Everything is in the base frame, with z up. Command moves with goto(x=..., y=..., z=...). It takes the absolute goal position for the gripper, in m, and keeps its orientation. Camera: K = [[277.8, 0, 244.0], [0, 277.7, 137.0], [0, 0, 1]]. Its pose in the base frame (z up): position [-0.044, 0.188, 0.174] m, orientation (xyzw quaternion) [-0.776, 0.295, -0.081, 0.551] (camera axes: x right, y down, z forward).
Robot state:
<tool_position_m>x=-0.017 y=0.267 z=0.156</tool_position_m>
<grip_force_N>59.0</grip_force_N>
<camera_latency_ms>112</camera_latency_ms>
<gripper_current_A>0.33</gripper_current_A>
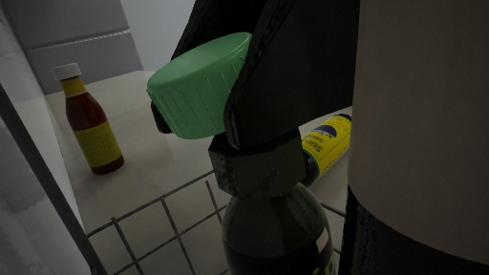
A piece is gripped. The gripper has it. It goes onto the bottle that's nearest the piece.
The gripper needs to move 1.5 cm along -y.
goto(x=-0.017, y=0.252, z=0.156)
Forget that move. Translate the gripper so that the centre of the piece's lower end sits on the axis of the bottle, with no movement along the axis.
goto(x=-0.013, y=0.258, z=0.156)
